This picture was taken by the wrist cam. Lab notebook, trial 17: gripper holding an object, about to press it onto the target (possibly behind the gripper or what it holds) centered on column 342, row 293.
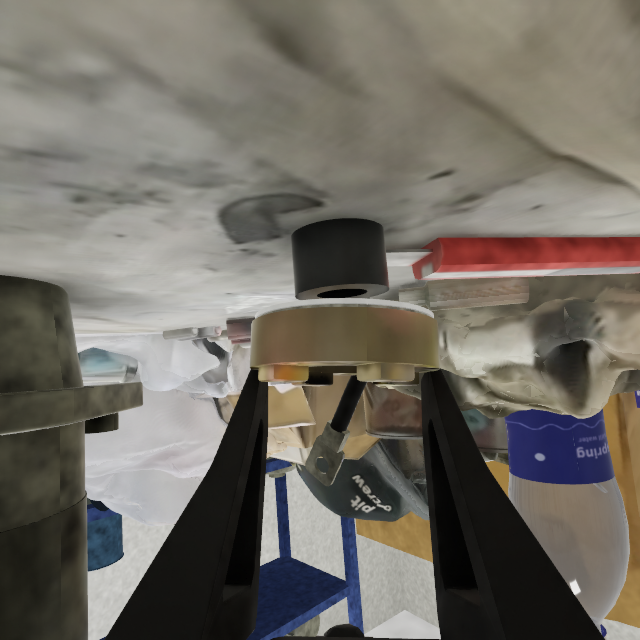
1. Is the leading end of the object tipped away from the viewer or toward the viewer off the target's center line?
away

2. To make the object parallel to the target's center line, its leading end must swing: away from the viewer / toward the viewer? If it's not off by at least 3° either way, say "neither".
toward

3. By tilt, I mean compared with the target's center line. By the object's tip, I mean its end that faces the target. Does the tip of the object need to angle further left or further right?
Further left

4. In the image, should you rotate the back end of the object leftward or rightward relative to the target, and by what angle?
Rightward, 5°

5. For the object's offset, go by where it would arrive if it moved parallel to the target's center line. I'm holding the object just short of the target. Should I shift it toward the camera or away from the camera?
I should shift it toward the camera.

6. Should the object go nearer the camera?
Yes
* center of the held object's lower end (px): (343, 319)
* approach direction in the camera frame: [-0.08, -0.99, 0.11]
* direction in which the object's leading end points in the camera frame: [0.01, -0.98, 0.19]
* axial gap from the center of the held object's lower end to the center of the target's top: 6.0 mm
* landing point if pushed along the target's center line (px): (341, 299)
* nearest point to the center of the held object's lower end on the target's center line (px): (343, 315)
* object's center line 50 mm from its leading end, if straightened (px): (358, 493)
